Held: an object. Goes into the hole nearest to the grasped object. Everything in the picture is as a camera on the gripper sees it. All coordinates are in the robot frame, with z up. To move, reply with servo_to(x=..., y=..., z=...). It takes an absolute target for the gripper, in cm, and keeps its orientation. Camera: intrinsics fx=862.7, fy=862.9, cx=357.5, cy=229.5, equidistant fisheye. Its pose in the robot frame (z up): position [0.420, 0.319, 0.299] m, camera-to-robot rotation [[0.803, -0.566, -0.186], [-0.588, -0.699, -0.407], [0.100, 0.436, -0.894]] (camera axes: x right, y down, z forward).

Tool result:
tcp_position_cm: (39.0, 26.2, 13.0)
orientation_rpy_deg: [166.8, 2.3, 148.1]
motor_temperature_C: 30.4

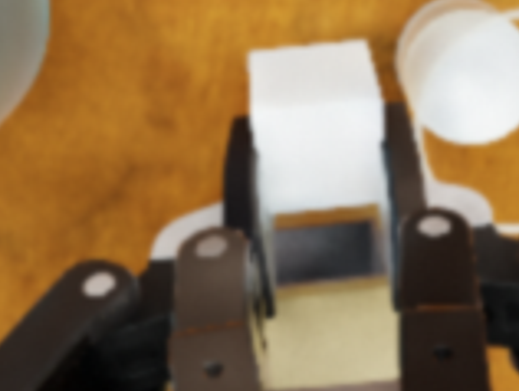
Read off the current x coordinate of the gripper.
39.0

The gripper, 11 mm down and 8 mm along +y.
servo_to(x=39.0, y=27.0, z=11.9)
